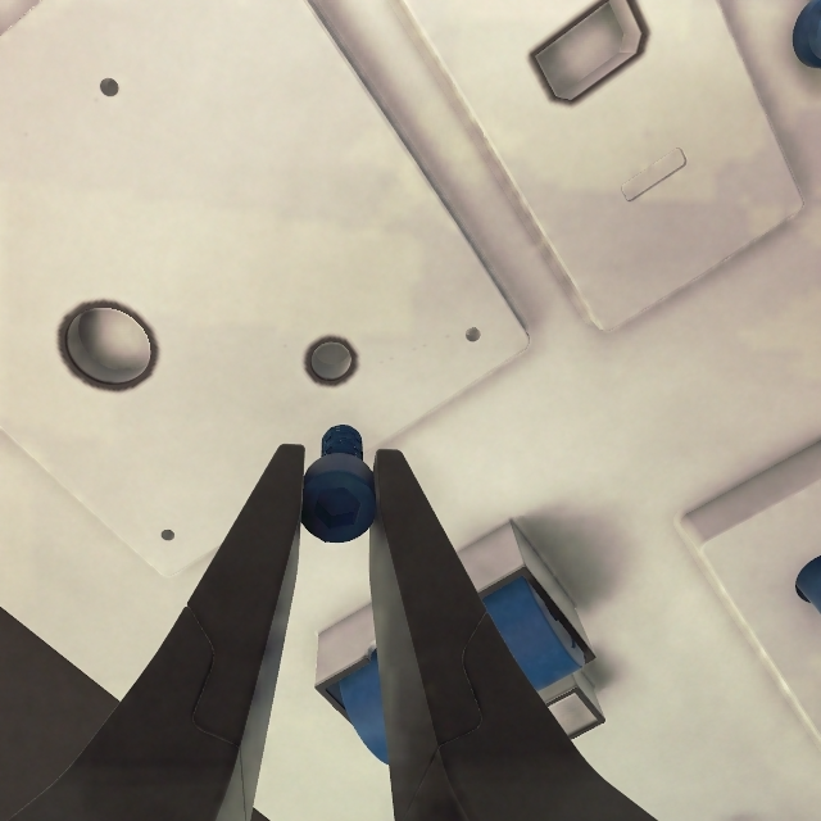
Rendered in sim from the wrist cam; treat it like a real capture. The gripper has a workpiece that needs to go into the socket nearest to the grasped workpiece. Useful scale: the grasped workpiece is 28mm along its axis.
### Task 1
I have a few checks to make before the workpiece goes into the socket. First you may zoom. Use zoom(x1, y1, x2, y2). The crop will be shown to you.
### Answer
zoom(200, 310, 460, 570)
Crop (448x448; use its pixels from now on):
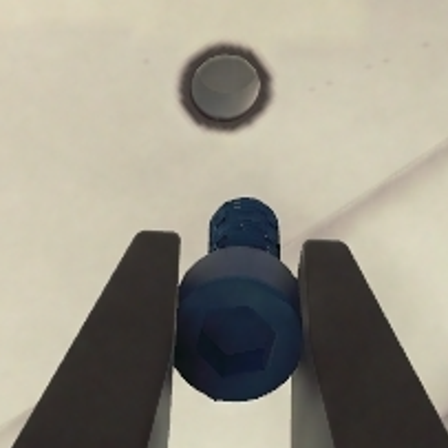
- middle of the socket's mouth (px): [225, 88]
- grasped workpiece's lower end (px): [244, 228]
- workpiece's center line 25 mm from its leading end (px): [238, 326]
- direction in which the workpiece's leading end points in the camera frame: [-0.07, -0.32, 0.94]
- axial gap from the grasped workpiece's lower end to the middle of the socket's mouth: 0.0307 m
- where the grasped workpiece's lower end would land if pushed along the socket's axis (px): [248, 120]
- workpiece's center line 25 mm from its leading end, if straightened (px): [239, 354]

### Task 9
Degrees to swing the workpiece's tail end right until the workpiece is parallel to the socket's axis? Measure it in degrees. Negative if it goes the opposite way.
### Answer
1

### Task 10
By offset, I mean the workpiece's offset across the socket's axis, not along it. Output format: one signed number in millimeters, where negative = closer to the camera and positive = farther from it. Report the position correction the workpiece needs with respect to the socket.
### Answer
-4.2

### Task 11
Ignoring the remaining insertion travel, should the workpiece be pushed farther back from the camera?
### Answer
No.

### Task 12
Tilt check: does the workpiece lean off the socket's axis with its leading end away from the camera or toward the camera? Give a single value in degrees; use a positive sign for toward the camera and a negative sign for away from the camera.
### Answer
-7

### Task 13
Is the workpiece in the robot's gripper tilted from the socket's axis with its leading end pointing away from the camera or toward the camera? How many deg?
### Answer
away, 7 degrees
